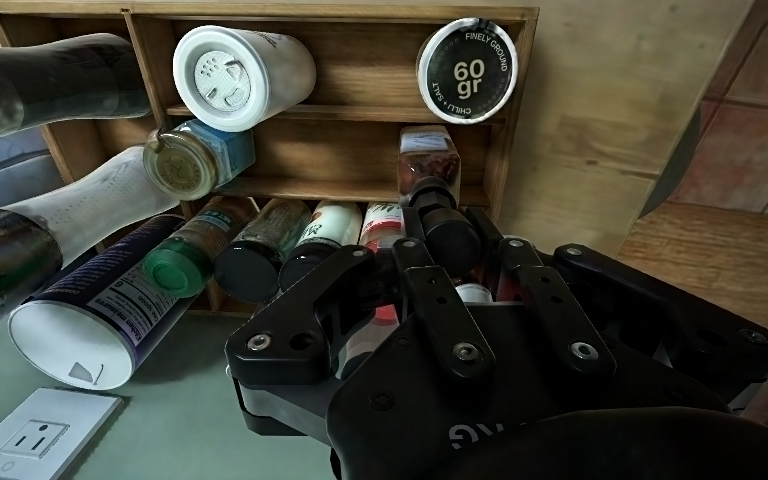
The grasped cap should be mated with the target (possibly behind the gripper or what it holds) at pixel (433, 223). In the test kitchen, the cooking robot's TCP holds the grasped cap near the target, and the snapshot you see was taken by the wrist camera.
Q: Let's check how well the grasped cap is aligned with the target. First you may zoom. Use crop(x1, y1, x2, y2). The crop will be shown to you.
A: crop(390, 170, 500, 280)
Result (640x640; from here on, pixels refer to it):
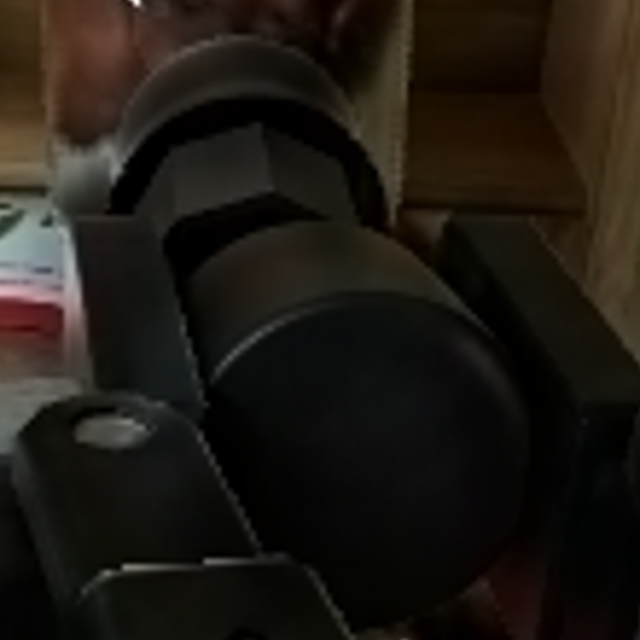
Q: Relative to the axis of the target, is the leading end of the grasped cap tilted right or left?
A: left
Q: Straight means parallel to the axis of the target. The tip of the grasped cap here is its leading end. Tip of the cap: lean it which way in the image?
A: Right
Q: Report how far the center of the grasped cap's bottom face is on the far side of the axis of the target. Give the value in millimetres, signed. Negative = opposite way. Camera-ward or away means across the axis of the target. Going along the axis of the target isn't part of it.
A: 2.1
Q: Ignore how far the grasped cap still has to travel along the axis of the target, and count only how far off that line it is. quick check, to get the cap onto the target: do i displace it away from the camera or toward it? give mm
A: toward the camera, 2.1 mm
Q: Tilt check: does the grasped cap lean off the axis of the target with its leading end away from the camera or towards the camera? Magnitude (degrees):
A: 7 degrees away
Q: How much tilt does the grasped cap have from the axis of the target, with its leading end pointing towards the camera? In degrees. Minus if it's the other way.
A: -7
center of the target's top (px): [254, 309]
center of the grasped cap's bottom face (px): [304, 375]
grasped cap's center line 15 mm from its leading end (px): [343, 445]
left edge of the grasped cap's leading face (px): [146, 408]
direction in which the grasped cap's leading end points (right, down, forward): [-0.03, -0.36, 0.93]
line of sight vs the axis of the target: 27 degrees
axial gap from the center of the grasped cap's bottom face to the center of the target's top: 9.1 mm
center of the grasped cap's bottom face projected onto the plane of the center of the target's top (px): [295, 324]
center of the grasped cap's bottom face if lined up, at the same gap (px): [261, 359]
